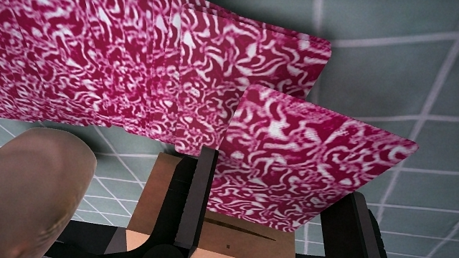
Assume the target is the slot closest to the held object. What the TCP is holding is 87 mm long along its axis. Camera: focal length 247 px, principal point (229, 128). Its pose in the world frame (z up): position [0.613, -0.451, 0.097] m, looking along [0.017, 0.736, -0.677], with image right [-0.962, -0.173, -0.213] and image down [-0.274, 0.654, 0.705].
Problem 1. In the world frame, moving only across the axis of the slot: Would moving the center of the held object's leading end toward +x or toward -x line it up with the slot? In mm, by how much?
+x, 1.7 mm
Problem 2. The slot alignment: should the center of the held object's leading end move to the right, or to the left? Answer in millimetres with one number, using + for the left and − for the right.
1.4
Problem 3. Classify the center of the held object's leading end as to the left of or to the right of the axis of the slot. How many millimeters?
right, 1.4 mm
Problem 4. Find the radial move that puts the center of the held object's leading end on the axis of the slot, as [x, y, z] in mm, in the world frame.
[1.7, -0.2, -1.3]
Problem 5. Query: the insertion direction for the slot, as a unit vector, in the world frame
[0.12, 0.99, 0.00]
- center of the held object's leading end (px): (242, 219)
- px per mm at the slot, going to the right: 1.6
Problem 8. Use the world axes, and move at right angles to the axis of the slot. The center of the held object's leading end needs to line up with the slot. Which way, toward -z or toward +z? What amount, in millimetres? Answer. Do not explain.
-z, 1.3 mm
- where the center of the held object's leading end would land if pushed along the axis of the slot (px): (233, 229)
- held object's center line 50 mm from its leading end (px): (283, 175)
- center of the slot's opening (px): (231, 226)
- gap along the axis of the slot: 17.1 mm
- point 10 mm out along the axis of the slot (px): (236, 220)
